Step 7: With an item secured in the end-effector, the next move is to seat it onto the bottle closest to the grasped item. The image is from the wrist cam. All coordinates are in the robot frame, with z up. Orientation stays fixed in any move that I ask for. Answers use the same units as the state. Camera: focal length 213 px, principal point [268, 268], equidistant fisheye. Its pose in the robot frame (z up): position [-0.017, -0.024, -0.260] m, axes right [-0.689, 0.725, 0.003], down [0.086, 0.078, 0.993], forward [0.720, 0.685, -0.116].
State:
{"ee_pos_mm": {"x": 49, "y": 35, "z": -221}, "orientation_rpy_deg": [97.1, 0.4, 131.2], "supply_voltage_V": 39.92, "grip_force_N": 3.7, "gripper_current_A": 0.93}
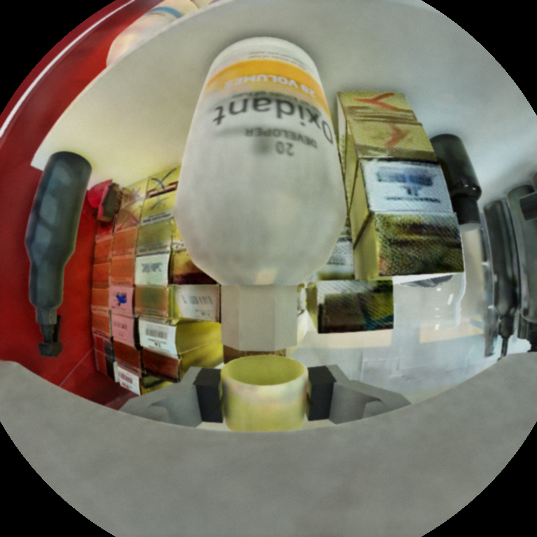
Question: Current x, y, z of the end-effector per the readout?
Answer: {"x": 49, "y": 35, "z": -221}

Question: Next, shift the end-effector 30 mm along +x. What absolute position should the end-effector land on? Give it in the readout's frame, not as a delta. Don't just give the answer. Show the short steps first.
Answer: Now at {"x": 49, "y": 35, "z": -221}
Move by {"x": 30, "y": 0, "z": 0}
x: 49 + 30 = 79
y: 35 + 0 = 35
z: -221 + 0 = -221
So: {"x": 79, "y": 35, "z": -221}
